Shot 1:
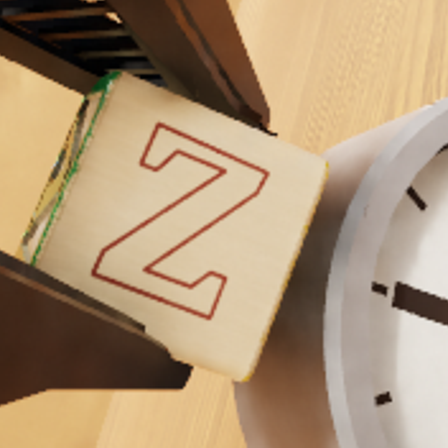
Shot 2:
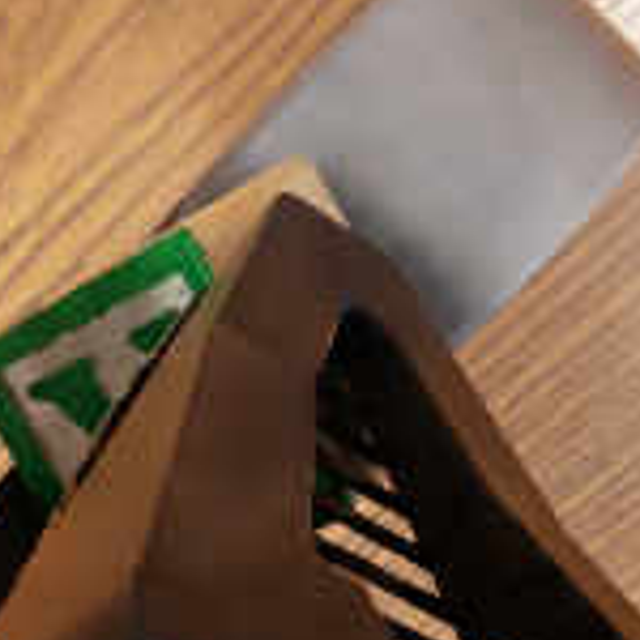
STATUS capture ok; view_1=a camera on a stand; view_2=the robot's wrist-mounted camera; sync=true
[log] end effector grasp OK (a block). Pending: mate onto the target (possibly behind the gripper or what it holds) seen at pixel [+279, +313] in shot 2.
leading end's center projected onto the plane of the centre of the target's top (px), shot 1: [283, 265]
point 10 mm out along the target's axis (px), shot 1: [220, 239]
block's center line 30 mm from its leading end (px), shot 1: [57, 177]
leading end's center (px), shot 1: [260, 257]

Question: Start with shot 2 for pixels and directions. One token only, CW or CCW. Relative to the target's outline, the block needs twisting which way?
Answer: CCW

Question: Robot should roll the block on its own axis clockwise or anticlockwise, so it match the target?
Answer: anticlockwise
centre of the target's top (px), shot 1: [282, 263]
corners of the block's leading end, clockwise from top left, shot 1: [268, 155], [335, 161], [249, 388], [197, 336]
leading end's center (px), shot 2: [268, 330]
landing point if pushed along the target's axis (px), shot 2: [279, 318]
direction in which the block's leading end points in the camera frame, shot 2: [0.36, -0.27, 0.89]
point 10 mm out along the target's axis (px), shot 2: [246, 347]
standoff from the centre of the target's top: 3.7 mm
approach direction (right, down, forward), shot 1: [0.86, 0.39, 0.32]

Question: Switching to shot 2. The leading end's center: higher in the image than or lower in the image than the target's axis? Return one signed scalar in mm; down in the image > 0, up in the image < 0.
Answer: +0.6

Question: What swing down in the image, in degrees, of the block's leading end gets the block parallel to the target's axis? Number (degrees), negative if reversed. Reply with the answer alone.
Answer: -3

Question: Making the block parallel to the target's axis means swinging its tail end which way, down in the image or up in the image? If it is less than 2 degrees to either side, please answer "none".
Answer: down
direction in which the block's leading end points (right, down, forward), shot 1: [0.88, 0.40, 0.27]
